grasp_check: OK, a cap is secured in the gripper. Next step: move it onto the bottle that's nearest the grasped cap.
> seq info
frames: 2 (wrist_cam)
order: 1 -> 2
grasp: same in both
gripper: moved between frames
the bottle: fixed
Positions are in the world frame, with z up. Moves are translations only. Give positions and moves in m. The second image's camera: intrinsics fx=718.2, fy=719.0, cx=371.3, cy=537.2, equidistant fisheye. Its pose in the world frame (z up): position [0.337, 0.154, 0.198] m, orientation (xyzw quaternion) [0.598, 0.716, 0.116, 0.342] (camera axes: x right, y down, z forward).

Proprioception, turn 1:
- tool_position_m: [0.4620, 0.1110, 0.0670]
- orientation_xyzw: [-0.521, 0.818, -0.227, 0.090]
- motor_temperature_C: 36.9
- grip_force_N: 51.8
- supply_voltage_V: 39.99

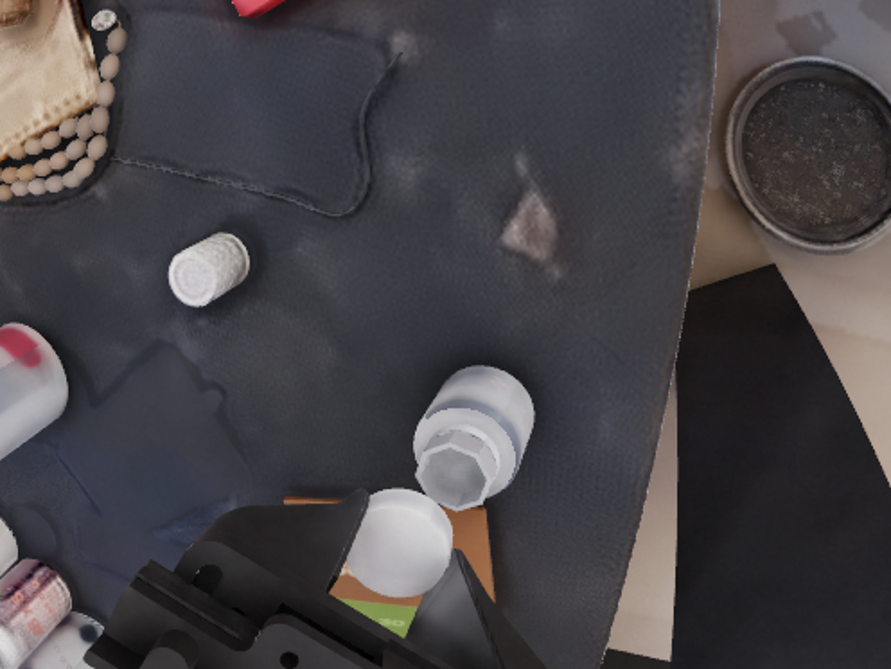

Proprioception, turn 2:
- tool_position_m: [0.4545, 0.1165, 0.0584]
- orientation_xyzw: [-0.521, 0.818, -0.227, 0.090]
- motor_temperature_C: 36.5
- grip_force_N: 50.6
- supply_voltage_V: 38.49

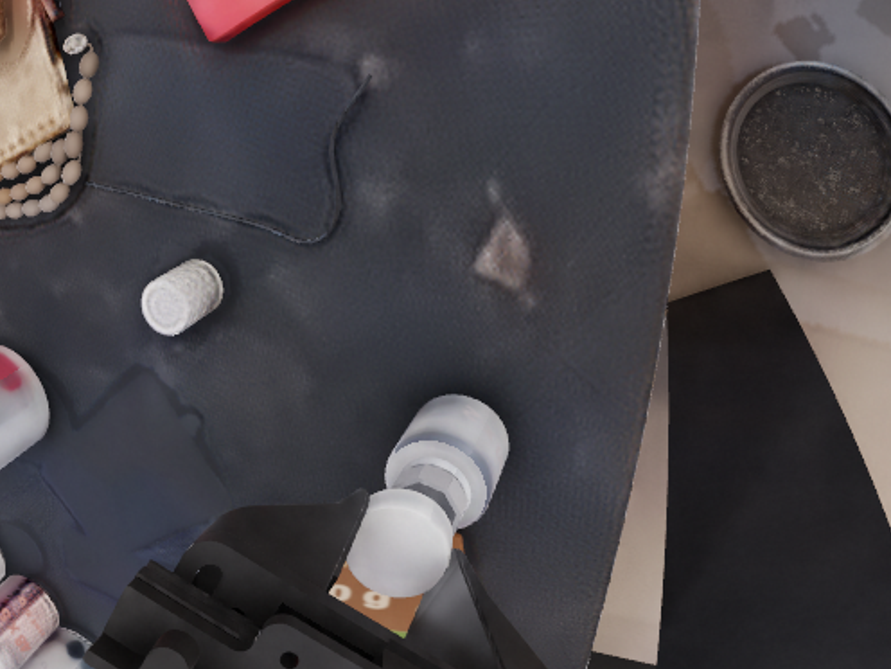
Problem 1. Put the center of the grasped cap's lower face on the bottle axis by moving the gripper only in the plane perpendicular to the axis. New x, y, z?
[0.4552, 0.1186, 0.0584]
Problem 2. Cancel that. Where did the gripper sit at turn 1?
[0.4620, 0.1110, 0.0670]
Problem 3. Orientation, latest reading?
[-0.521, 0.818, -0.227, 0.090]
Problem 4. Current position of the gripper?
[0.4545, 0.1165, 0.0584]
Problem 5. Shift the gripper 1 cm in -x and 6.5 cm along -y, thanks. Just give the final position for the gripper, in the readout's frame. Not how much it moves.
[0.4445, 0.0515, 0.0584]
